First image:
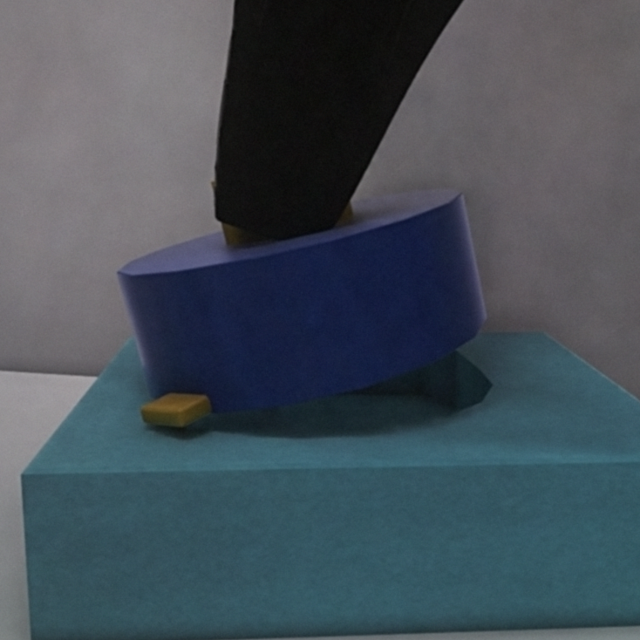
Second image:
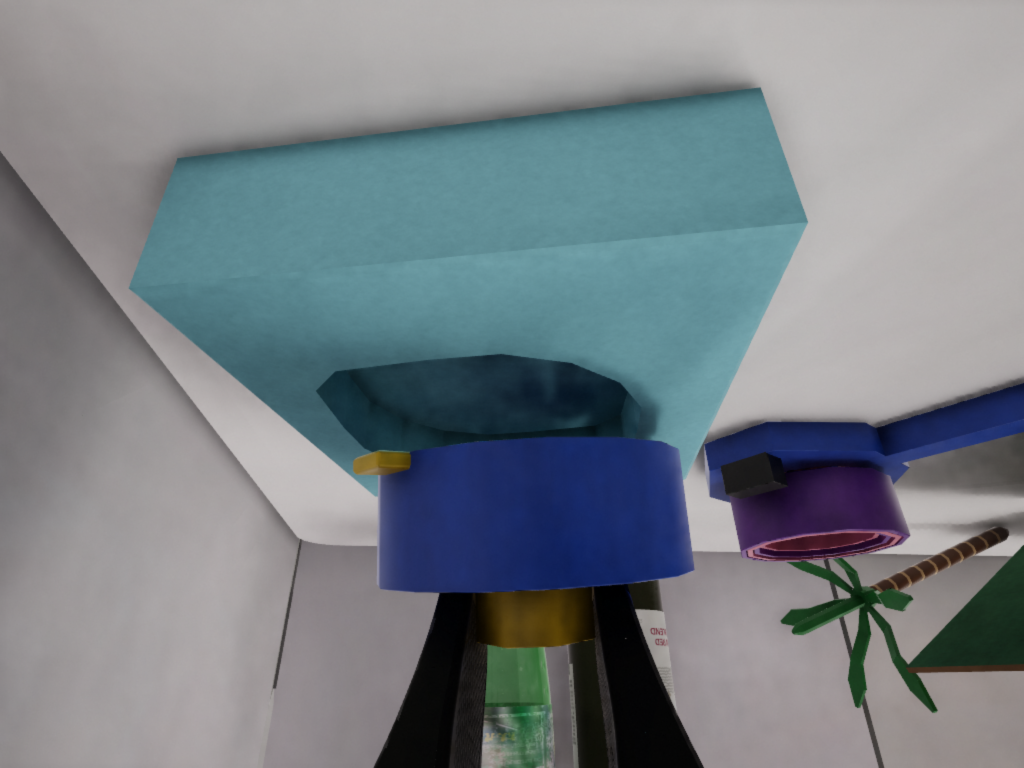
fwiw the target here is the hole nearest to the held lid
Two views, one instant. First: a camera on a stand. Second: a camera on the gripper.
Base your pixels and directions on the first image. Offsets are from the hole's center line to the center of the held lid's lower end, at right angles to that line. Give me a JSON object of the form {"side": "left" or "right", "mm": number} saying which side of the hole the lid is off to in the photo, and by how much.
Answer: {"side": "left", "mm": 1.7}
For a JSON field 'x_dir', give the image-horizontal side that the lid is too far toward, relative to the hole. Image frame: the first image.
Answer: left
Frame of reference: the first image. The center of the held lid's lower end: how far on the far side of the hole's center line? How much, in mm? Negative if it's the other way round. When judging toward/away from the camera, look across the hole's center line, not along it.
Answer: -8.2
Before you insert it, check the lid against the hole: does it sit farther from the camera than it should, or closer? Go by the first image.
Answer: Closer
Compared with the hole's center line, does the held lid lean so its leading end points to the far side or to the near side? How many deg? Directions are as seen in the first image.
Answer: far side, 1°
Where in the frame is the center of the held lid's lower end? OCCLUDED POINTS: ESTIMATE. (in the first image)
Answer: x=318, y=350
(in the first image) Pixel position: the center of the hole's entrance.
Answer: x=326, y=378
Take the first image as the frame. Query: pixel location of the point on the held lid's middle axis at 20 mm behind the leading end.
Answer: x=297, y=258
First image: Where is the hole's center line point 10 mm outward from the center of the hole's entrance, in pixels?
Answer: x=326, y=334
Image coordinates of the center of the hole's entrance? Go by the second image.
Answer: x=493, y=429
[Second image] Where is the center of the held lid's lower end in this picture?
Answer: x=527, y=462
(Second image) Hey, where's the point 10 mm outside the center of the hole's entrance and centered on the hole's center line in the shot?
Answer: x=493, y=467
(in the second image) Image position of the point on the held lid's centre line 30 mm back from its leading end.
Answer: x=534, y=592
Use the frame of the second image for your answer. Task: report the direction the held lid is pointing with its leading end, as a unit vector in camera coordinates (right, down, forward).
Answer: [-0.05, -0.96, 0.26]
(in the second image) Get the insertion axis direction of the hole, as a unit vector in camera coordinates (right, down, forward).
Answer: [-0.02, -0.88, 0.47]
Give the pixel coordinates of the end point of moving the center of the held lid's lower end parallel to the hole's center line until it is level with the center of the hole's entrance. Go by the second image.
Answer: x=526, y=430
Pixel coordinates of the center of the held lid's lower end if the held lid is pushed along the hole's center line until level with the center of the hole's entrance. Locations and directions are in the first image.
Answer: x=318, y=388
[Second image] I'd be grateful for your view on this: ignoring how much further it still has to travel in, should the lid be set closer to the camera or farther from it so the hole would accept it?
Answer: closer
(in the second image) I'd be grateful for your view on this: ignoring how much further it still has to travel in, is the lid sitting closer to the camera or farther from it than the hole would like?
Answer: farther
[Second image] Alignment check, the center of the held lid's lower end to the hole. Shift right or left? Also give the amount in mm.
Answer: left, 8.3 mm
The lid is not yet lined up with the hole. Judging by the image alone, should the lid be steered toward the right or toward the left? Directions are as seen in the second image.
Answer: Toward the left
